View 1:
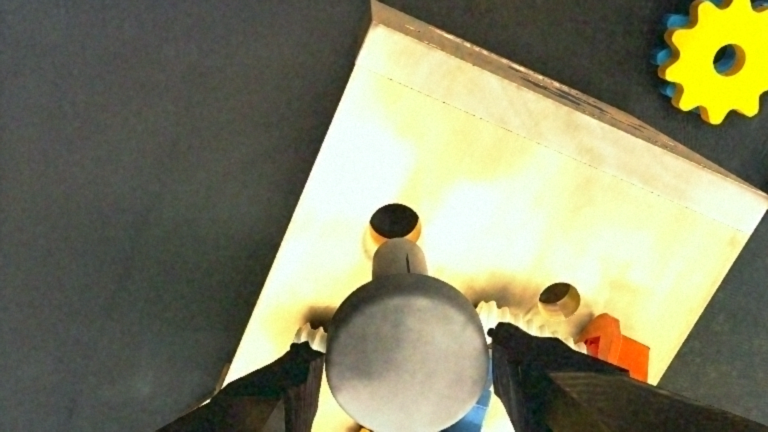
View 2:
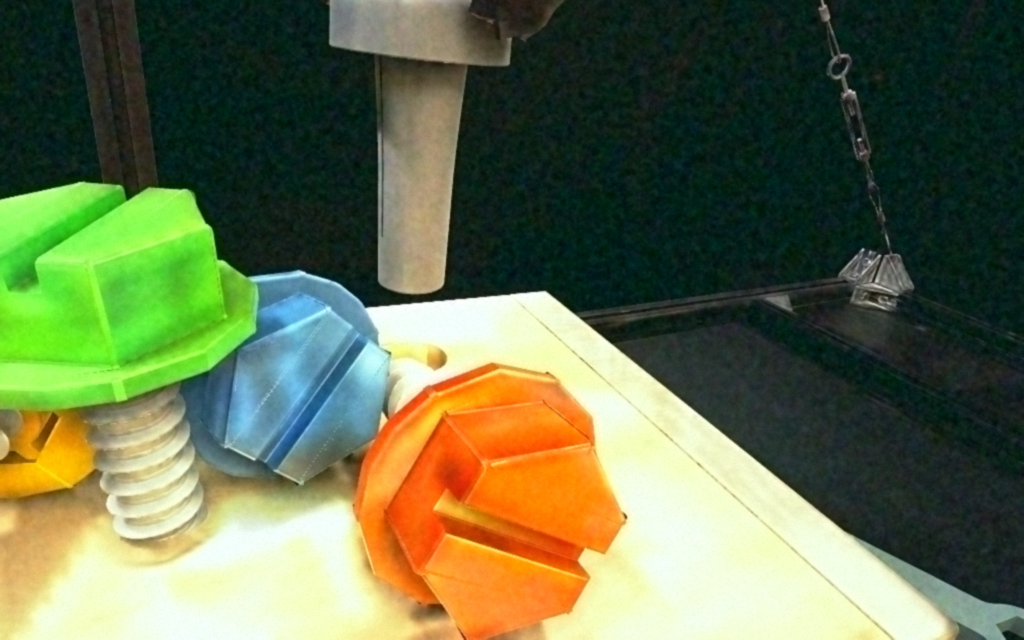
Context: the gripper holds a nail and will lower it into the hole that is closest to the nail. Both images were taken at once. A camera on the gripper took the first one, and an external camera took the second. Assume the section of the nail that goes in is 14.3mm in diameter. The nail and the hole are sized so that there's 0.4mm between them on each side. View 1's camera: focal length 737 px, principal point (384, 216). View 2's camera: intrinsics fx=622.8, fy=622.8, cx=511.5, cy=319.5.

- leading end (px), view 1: (399, 262)
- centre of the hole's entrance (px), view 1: (394, 228)
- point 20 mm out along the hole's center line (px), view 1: (397, 254)
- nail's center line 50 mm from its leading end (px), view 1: (406, 357)
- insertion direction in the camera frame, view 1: [-0.02, -0.33, 0.94]
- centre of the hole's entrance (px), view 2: (413, 356)
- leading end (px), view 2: (411, 282)
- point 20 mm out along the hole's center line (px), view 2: (417, 276)
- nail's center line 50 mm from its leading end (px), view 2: (422, 27)
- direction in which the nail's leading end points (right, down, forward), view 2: [-0.11, 0.90, 0.42]
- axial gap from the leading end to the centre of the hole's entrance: 19.4 mm
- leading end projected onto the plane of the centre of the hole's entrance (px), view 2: (407, 360)
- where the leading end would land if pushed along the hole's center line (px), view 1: (396, 236)

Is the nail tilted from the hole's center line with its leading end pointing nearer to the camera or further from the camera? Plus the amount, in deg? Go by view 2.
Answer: 0°

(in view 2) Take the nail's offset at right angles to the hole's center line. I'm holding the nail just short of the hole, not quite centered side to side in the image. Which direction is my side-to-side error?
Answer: Leftward.

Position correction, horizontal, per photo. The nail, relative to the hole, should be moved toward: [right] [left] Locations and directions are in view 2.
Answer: Right

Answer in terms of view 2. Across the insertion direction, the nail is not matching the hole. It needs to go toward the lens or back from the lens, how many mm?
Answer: Back from the lens, 1.9 mm.
